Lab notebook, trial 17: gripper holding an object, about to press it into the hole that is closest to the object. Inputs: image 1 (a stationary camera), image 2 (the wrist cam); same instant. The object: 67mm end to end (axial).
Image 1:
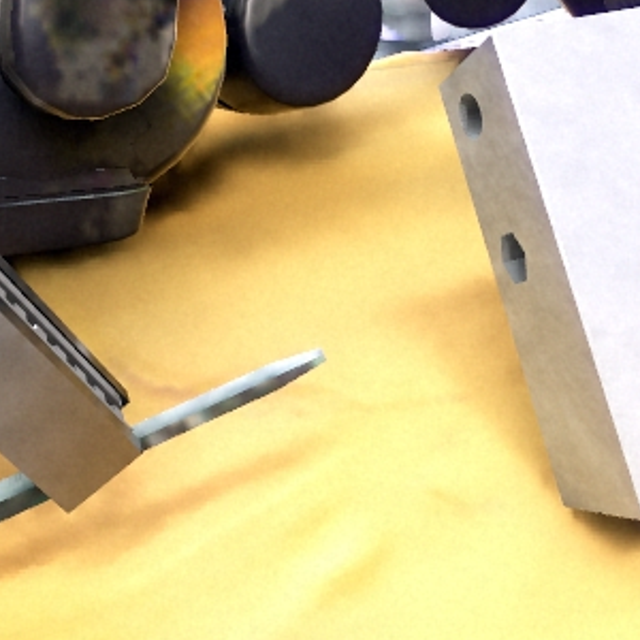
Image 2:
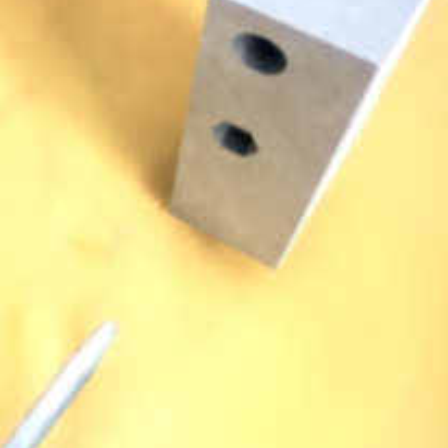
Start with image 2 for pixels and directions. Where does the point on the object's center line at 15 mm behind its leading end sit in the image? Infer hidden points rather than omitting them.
(51, 403)
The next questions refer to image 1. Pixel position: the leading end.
(323, 354)
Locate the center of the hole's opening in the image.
(513, 258)
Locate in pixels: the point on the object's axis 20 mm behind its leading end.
(196, 412)
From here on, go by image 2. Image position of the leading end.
(112, 324)
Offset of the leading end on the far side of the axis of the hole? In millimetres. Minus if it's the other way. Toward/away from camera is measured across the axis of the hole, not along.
7.3
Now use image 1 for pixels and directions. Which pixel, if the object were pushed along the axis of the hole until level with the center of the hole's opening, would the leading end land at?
(522, 304)
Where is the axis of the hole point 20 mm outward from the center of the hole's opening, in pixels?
(394, 286)
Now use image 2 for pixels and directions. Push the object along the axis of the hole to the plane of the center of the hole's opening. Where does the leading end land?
(218, 155)
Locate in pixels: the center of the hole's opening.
(234, 139)
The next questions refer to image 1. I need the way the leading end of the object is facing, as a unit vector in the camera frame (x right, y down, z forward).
[0.91, -0.38, 0.16]
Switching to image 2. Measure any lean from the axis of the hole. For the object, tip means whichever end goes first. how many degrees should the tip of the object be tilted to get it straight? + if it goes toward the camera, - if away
-11°
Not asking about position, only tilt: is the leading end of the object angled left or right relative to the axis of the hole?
right
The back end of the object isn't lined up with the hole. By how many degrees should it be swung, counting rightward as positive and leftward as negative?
+5°
